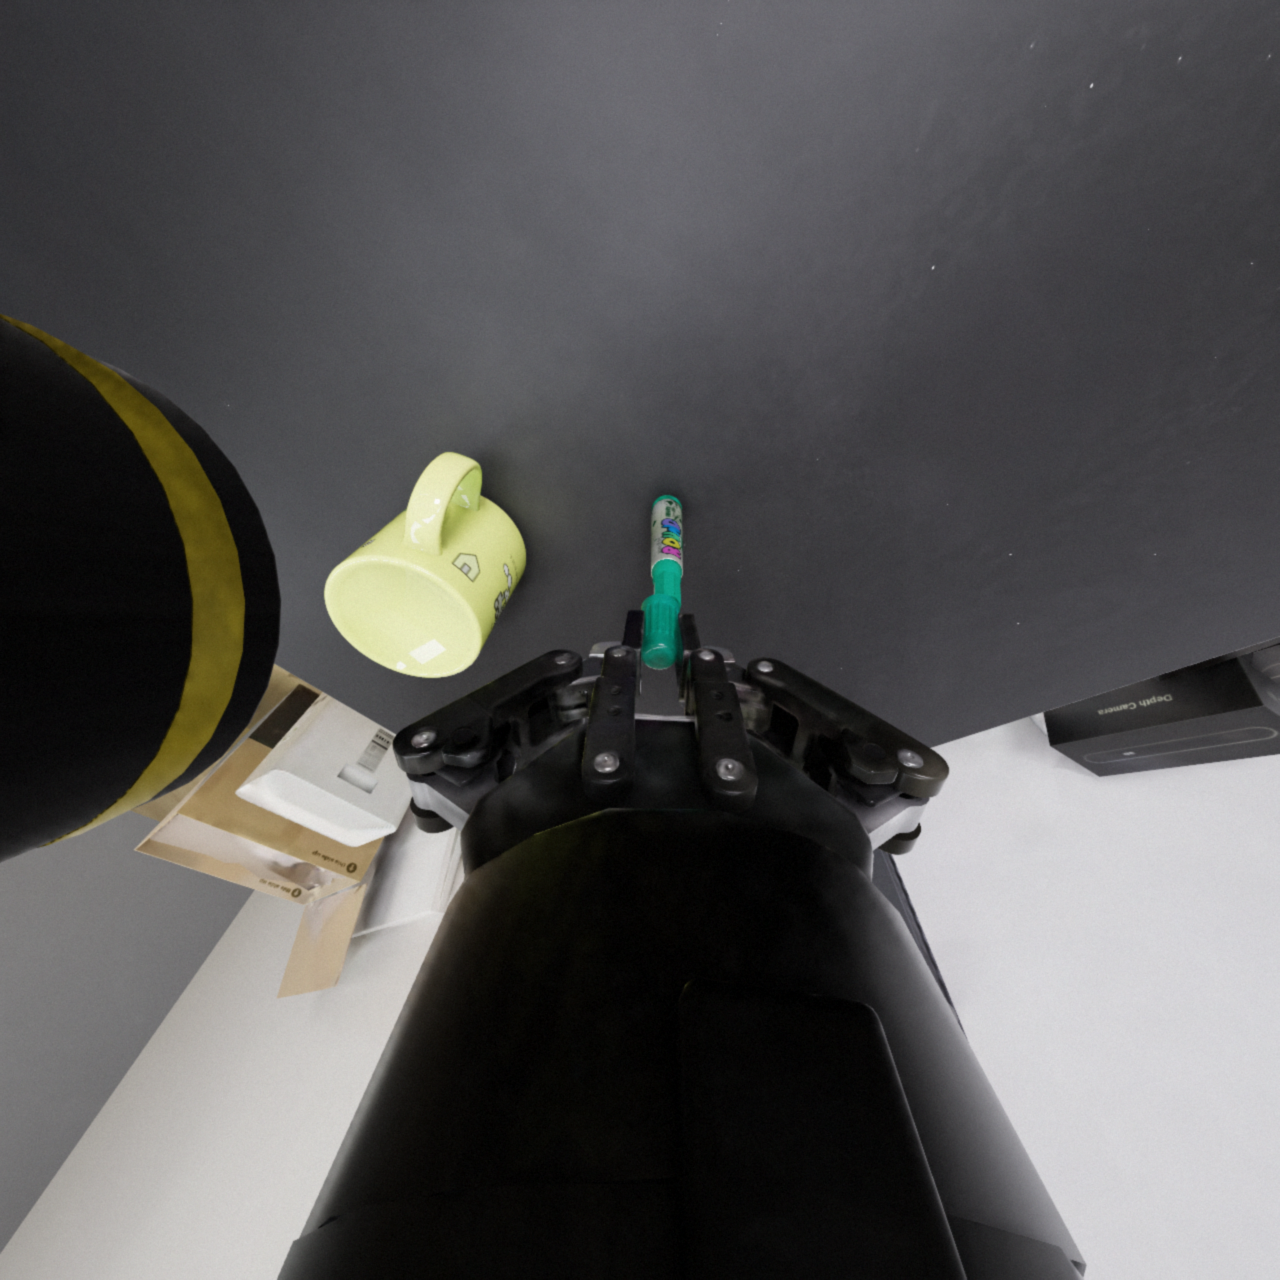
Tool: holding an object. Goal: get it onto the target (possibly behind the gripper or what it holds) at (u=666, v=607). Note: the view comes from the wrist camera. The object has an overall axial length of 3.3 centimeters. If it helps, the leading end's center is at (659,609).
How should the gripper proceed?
Tilt the object's back end 2° to the near side, pivoting on its leading end. Move the object 3.3 mm right. Then push it straight on.
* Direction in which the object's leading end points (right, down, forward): [0.05, -0.66, 0.75]
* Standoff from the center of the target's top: 0.8 mm
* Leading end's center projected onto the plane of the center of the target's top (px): (659,608)
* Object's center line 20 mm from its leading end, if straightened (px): (659,636)
